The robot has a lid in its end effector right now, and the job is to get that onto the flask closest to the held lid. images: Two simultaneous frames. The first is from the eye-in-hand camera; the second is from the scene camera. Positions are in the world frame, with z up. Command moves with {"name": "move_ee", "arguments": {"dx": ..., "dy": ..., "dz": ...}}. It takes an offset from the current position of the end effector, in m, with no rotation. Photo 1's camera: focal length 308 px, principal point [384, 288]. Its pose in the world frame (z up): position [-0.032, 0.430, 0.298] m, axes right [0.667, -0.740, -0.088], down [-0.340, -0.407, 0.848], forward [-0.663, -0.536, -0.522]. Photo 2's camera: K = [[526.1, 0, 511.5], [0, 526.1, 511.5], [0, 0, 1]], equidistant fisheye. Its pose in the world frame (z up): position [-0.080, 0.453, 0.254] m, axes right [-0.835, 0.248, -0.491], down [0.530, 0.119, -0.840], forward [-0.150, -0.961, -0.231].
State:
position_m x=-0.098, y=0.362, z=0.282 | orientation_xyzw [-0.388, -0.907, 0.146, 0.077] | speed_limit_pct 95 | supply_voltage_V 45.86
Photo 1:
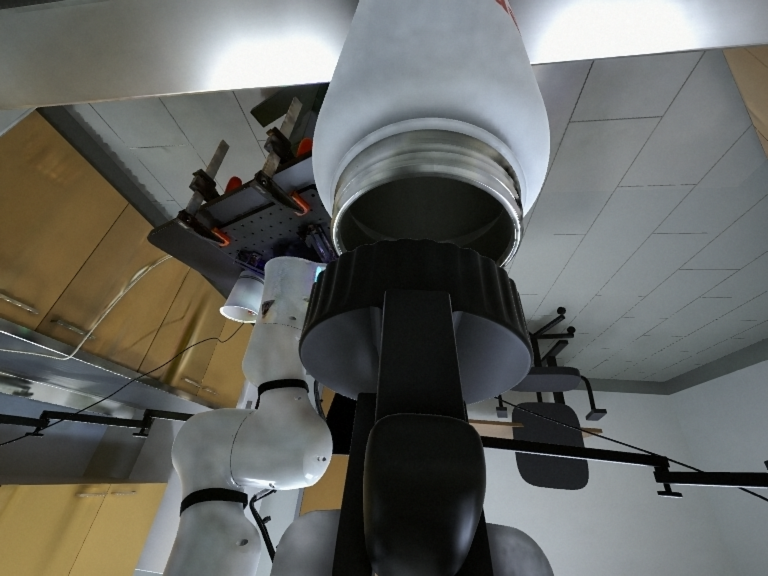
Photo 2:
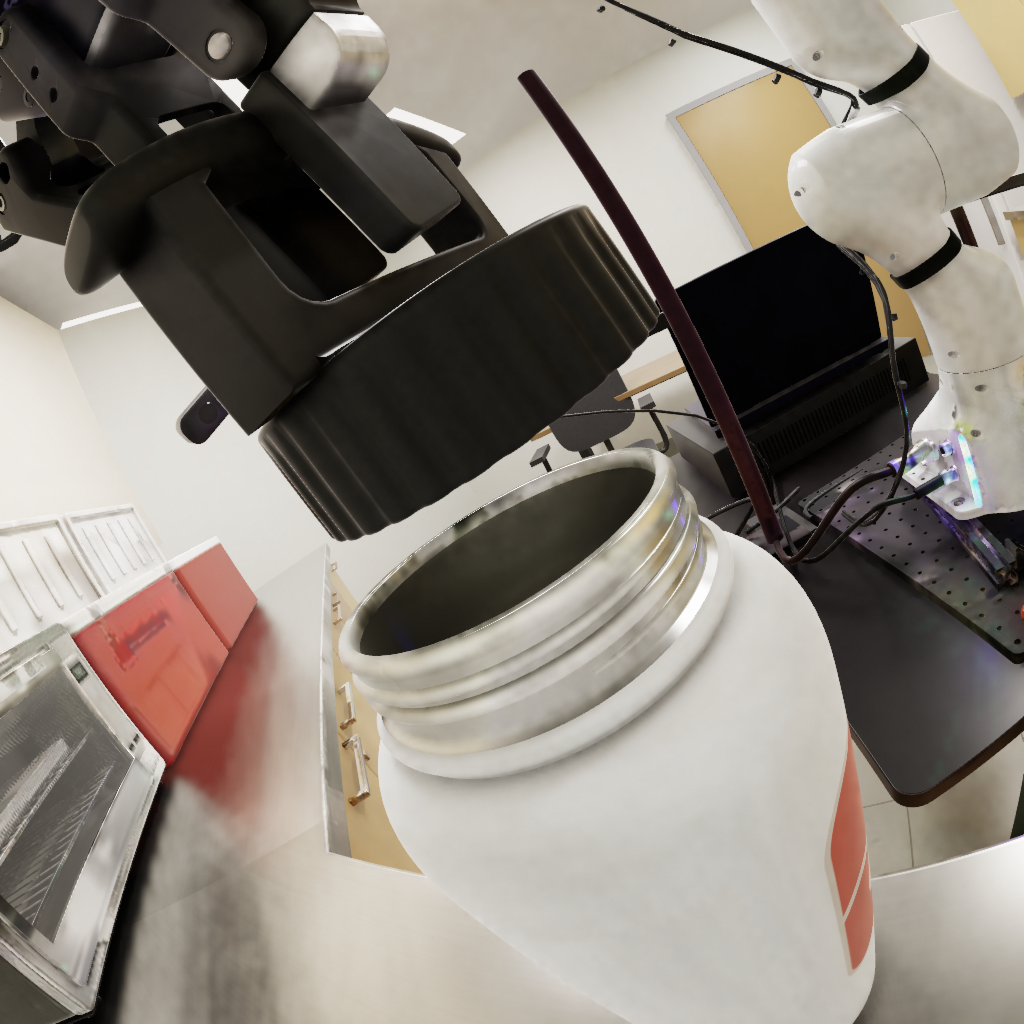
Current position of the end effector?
x=-0.098, y=0.362, z=0.282
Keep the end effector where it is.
{"name": "move_ee", "arguments": {"dx": 0.000, "dy": 0.000, "dz": 0.000}}
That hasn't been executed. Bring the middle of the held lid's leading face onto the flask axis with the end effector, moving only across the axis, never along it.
{"name": "move_ee", "arguments": {"dx": 0.011, "dy": 0.008, "dz": 0.000}}
